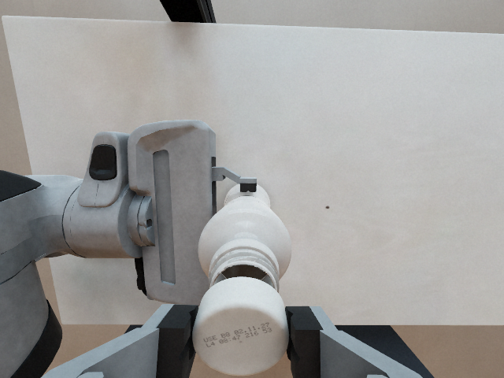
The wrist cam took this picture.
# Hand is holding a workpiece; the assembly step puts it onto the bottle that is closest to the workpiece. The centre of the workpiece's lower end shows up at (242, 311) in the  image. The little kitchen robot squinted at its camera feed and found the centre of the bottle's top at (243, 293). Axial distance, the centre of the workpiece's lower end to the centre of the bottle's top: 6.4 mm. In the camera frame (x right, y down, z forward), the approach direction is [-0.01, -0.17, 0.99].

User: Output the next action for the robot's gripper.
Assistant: Tilt the workpiece's tail end 5° to the near side, pivoting on its leading end. Move the workpiece 4.2 mm to the near side. Then slide it straight on.
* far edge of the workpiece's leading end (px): (240, 343)
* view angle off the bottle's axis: 40°
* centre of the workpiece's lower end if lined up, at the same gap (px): (242, 303)
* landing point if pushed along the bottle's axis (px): (242, 300)
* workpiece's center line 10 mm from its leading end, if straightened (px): (241, 333)
